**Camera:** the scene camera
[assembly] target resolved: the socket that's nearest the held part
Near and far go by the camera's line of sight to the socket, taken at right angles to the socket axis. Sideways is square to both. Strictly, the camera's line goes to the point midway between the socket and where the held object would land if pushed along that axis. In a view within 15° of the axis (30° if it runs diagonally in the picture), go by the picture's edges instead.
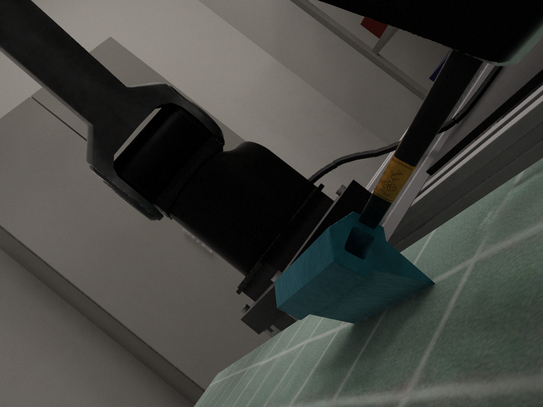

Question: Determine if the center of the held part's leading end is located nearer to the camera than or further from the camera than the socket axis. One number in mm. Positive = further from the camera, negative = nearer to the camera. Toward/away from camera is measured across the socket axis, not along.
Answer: 5.4
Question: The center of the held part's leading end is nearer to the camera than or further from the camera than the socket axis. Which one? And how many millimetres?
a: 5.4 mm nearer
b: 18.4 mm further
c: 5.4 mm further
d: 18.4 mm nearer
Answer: c
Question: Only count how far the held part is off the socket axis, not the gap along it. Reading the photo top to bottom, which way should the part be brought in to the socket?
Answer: Toward the bottom
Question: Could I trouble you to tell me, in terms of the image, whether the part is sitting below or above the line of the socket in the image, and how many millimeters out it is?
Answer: Above, 3.5 mm
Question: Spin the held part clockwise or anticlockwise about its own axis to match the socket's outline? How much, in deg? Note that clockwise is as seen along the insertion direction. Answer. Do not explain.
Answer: Anticlockwise, 6°
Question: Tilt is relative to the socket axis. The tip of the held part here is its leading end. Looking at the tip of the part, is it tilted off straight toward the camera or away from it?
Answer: Away
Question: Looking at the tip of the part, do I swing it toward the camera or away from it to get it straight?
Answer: Toward
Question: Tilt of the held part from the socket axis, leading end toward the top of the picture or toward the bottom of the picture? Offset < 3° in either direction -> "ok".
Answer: Down
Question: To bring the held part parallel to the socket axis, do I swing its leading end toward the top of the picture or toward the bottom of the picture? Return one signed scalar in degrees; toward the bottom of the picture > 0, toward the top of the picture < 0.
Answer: -8
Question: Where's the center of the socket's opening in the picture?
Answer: [359, 243]
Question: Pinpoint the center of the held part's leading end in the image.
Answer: [370, 217]
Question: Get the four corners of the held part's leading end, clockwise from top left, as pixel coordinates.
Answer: [366, 204], [384, 213], [374, 231], [356, 221]
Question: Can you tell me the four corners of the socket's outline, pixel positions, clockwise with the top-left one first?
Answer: [352, 225], [375, 237], [366, 261], [343, 249]
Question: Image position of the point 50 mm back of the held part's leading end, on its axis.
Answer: [432, 113]
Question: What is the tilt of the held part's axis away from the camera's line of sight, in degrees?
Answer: 28°
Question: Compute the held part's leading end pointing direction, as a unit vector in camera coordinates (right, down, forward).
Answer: [-0.07, 0.42, 0.90]
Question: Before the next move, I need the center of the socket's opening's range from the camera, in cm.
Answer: 14.9 cm
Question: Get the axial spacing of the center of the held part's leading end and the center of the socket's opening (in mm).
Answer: 4.4 mm
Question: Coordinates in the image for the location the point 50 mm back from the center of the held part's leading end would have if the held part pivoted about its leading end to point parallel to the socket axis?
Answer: [479, 121]
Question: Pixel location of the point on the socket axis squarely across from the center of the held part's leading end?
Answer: [366, 238]
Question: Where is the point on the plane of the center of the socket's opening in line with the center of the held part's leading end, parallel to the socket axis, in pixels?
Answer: [363, 223]
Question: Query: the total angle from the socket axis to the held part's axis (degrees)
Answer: 11°
